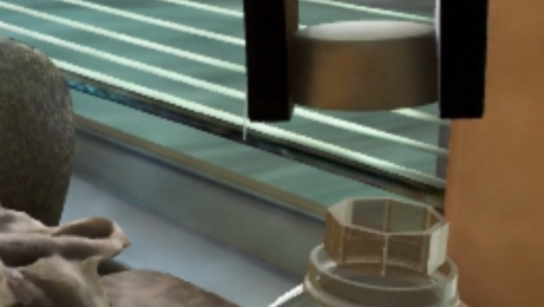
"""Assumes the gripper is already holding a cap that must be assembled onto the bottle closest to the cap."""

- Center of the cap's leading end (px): (366, 95)
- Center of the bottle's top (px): (387, 215)
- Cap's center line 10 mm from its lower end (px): (365, 35)
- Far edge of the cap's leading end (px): (369, 80)
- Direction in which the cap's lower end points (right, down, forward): [0.05, 0.97, 0.23]
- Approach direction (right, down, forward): [-0.04, 0.96, 0.28]
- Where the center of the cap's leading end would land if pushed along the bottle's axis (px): (356, 226)
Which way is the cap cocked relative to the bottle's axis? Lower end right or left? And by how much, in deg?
Right, 5.4°
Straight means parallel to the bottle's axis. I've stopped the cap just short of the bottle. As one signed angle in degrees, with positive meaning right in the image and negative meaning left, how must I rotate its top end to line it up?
5.4°
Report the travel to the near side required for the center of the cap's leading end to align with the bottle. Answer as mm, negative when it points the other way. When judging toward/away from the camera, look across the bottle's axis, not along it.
-7.7
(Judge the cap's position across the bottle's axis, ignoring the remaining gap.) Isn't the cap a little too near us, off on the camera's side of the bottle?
Yes
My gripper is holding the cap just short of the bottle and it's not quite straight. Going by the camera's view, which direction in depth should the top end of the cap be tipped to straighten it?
Toward the camera
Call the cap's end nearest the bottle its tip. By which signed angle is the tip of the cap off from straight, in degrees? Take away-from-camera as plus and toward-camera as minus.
-1.9°
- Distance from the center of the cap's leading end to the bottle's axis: 9.3 mm
